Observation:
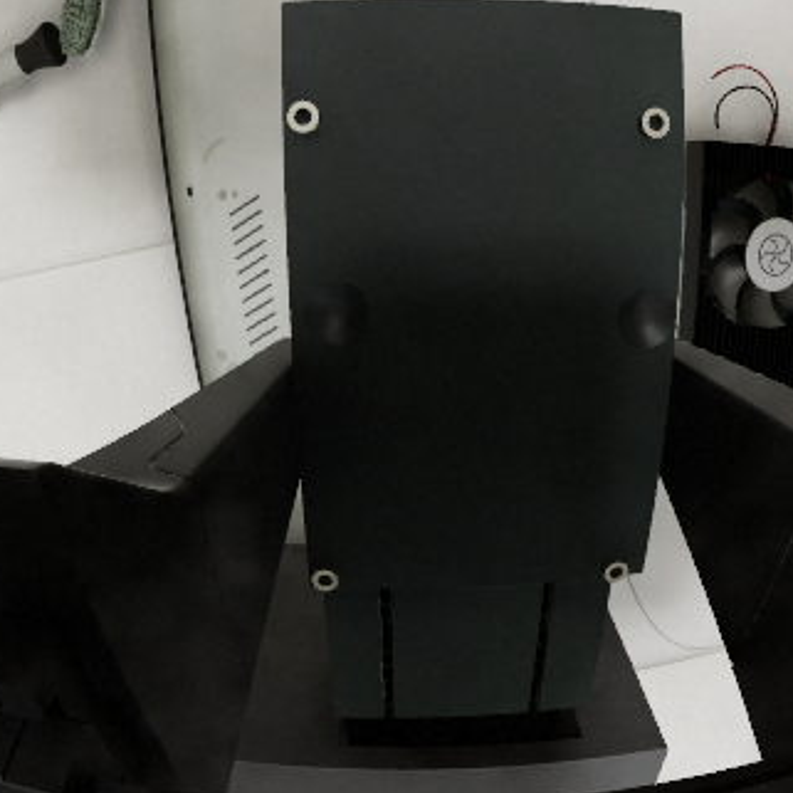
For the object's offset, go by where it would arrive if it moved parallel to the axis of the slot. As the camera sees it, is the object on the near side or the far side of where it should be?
the near side
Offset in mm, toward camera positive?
1.7 mm
